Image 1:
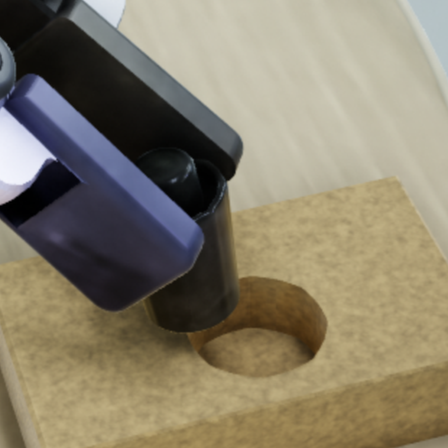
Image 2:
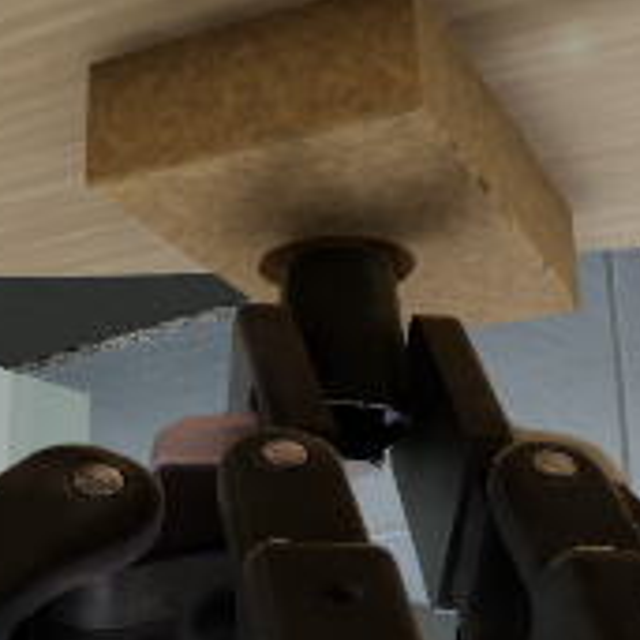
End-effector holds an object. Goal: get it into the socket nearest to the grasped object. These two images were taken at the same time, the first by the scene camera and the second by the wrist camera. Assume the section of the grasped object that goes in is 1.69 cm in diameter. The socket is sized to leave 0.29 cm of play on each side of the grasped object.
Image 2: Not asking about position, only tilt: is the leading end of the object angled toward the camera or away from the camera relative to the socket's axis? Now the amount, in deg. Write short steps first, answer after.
Leading end at (336, 273)
20 mm back along its center line: (343, 407)
If it were straight, that would be at (341, 415)
The difference has a component of 6.4 px toward the camera
At about 2.09 px/mm, that's 6.4 / 2.09 = 3.1 mm
Its back end leans asin(3.1 / 20) = 9° that way, so its leading end points away from the camera
Final answer: 9° away

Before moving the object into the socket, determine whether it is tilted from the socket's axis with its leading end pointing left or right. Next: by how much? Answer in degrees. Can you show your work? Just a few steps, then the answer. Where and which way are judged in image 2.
Leading end at (336, 273)
20 mm back along its center line: (343, 407)
If it were straight, that would be at (341, 415)
The difference has a component of 2.3 px right
At about 7.67 px/mm, that's 2.3 / 7.67 = 0.3 mm
Its back end leans asin(0.3 / 20) = 1° that way, so its leading end points left
Final answer: 1° left

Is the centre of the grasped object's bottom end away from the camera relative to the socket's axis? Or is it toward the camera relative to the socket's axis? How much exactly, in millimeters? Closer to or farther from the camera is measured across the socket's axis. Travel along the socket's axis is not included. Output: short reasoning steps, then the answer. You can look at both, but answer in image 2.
Image 2: leading end at (336, 273), socket at (336, 267)
Image 1: leading end at (192, 300), socket at (256, 325)
Let g be the gap along the axis, d the offset away from image 2's camera, and s the offset to the right in image 2
s ≈ 0.0 mm
In image 2 it looks 0.9 mm out along the axis: 0.93 g + 0.37 d = 0.9
In image 1 it looks -10.3 mm across the axis (right is positive): 1.0 d + 0.07 s = -10.3
Solving: g = 5.1 mm, d = -10.3 mm
Final answer: 10.3 mm toward
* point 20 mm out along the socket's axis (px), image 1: (257, 236)
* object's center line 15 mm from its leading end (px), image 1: (176, 231)
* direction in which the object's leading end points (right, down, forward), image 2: [0.03, -0.91, 0.42]
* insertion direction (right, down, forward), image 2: [0.02, -0.96, 0.27]
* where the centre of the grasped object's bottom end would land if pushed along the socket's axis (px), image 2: (335, 239)
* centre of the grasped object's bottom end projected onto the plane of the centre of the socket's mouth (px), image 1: (193, 322)
